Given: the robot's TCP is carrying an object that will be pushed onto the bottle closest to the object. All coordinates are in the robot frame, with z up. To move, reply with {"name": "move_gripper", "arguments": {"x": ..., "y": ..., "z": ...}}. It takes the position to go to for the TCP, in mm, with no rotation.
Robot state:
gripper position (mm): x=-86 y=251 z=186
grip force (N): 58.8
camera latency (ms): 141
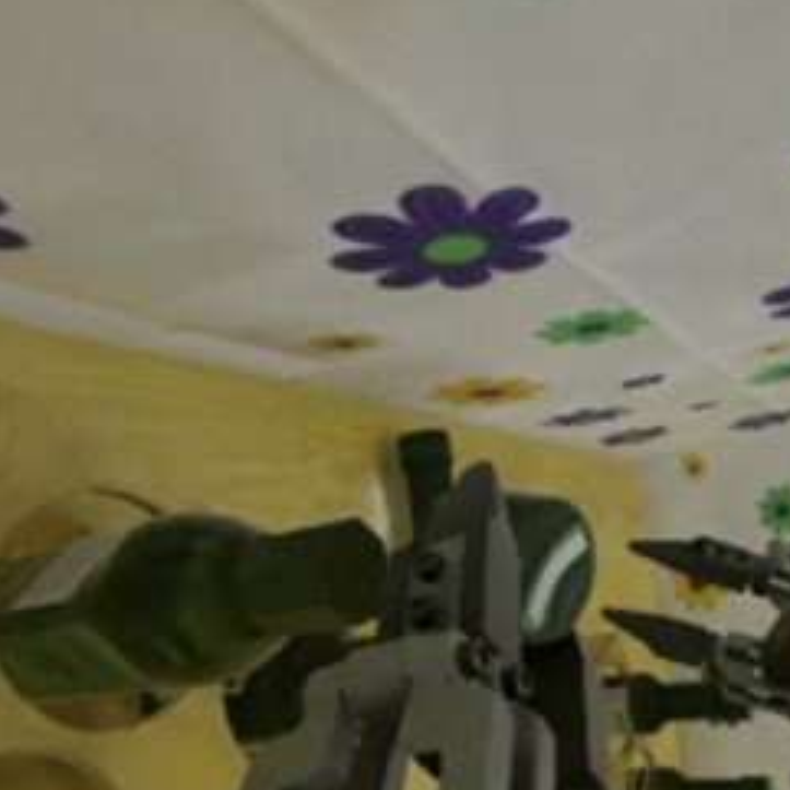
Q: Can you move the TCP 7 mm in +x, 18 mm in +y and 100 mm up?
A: {"name": "move_gripper", "arguments": {"x": -79, "y": 269, "z": 286}}
